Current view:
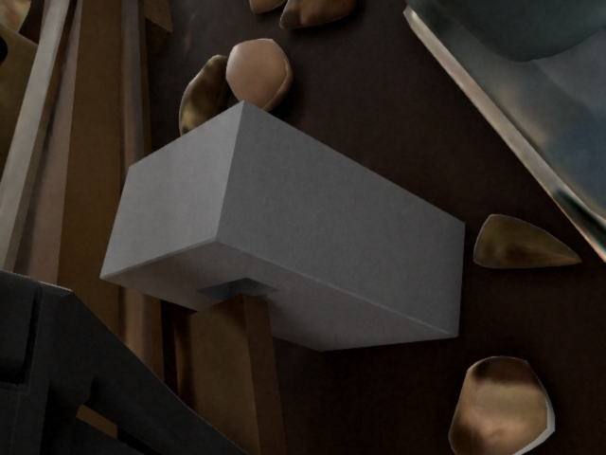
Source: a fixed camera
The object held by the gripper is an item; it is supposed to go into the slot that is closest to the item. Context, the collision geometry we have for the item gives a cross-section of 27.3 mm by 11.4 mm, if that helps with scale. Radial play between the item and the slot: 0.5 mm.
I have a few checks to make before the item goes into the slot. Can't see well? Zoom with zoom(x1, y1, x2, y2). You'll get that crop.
zoom(120, 225, 350, 455)
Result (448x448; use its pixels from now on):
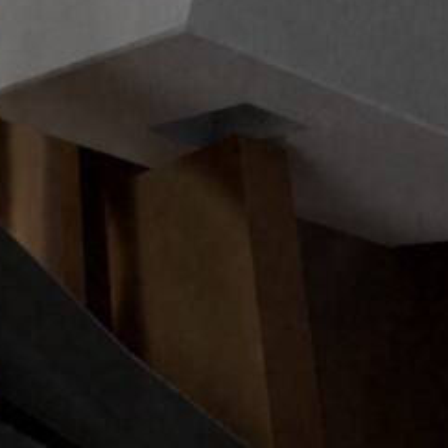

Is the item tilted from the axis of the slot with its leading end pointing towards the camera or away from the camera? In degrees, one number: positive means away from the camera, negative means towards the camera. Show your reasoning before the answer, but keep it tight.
If it were straight, the item would be seen about 76° from end-on
It's seen about 69° from end-on
Its back end leans 76 - 69 = 7° towards the camera, so its leading end points away from the camera
So: 7

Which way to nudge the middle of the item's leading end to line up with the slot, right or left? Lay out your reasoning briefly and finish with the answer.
Leading end at x=193, y=169, slot at x=225, y=128
Gap along the axis ≈ 6.1 mm
Pushed straight in, it lands at x=201, y=131
Its miss has a component of 22.8 px left
Scale that way ≈ 6.53 px/mm
Offset = 22.8 / 6.53 = 3.5 mm
So: right

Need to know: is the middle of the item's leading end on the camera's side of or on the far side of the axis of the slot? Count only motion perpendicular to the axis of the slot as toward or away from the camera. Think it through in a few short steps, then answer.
Leading end at x=193, y=169, slot at x=225, y=128
Gap along the axis ≈ 6.1 mm
Pushed straight in, it lands at x=201, y=131
Its miss has a component of 7.5 px away from the camera
Scale that way ≈ 1.77 px/mm
Offset = 7.5 / 1.77 = 4.2 mm
So: far side

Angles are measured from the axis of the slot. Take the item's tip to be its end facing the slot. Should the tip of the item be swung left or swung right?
It should be swung right.

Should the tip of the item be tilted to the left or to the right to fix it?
The tip should be tilted to the right.

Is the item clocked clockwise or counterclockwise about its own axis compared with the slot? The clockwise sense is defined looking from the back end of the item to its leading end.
clockwise

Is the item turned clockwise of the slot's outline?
Yes.
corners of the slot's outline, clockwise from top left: x=142, y=128, x=246, y=102, x=313, y=128, x=206, y=151
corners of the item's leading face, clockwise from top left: x=103, y=189, x=237, y=132, x=286, y=148, x=154, y=203
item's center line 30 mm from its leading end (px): x=213, y=365
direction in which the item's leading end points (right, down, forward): [-0.15, -0.88, 0.45]
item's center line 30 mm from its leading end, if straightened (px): x=155, y=368
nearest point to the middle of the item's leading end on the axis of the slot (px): x=217, y=166
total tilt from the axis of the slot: 17°
